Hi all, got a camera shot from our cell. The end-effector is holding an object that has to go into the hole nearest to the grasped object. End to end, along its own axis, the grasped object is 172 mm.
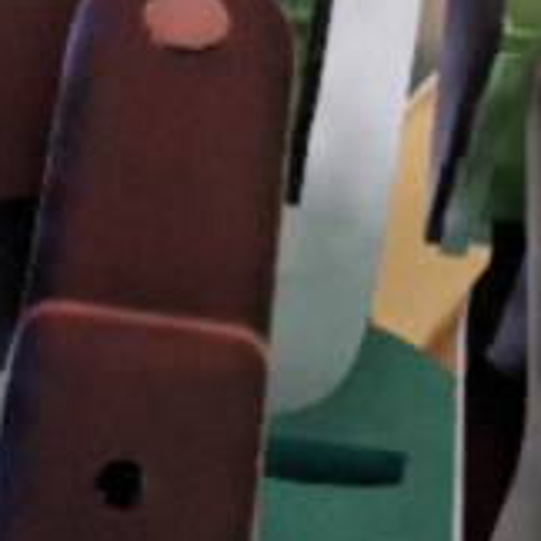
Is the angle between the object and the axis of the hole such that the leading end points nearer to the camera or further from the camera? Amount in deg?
5° further
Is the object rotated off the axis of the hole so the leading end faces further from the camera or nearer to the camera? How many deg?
5° further
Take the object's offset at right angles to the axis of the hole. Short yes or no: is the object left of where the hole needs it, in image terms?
Yes
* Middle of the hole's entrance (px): (303, 461)
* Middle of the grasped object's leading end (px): (259, 408)
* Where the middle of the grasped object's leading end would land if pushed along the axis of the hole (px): (258, 416)
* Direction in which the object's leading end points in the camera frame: [-0.05, 0.63, 0.77]
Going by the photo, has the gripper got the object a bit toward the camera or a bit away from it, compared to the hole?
A bit away from the camera, 4.1 mm.
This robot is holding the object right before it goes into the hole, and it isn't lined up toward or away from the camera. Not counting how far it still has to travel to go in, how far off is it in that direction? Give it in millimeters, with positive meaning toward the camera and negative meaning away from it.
-4.1 mm
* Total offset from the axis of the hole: 6.4 mm
